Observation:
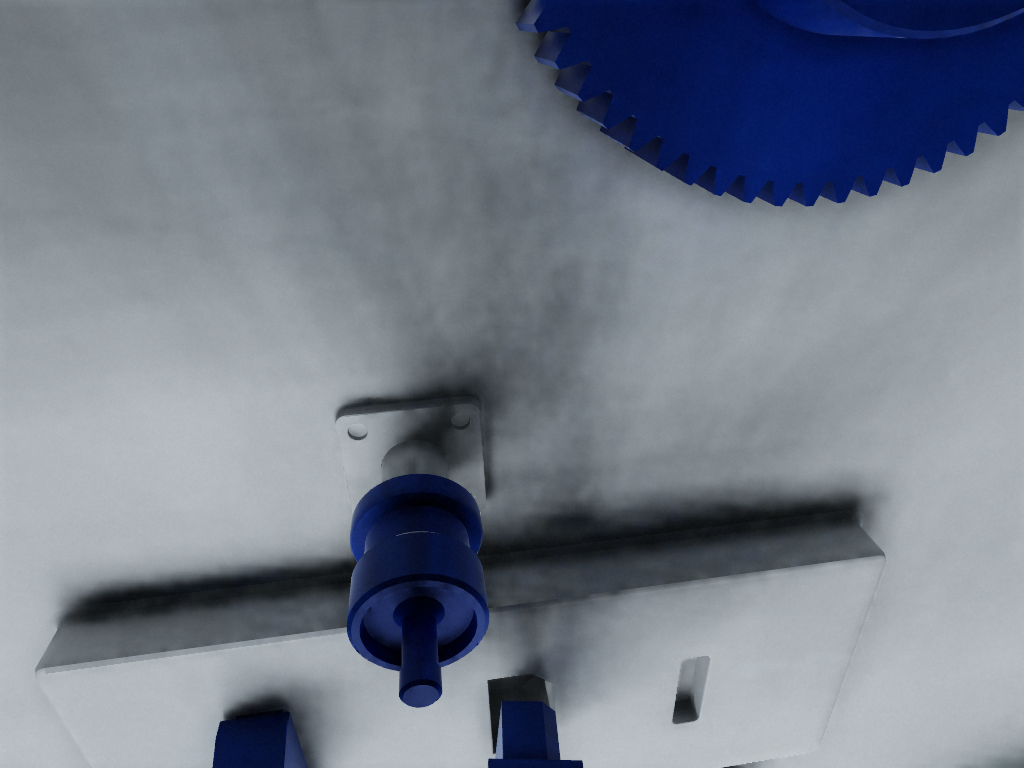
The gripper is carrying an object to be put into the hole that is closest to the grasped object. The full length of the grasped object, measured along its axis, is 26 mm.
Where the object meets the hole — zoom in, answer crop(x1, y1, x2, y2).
crop(460, 628, 600, 768)
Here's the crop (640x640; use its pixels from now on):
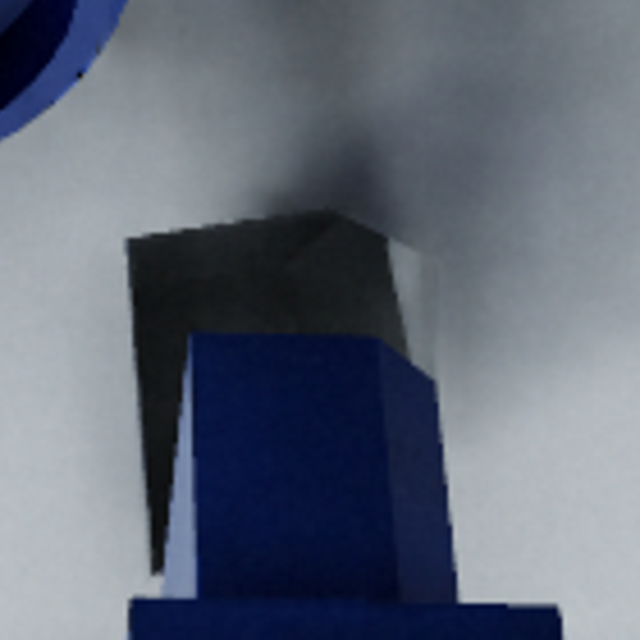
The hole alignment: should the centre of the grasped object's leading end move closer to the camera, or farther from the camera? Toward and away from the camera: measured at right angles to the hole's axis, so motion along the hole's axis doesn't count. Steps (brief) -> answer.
Leading end at (293, 509), hole at (277, 392)
Gap along the axis ≈ 3.7 mm
Pushed straight in, it lands at (276, 404)
Its miss has a component of 11.1 px farther from the camera
Scale that way ≈ 17.85 px/mm
Offset = 11.1 / 17.85 = 0.6 mm
Final answer: Closer
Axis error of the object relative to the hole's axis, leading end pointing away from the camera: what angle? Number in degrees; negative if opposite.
5
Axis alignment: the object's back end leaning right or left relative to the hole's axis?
Left
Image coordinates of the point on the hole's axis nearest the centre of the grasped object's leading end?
(294, 497)
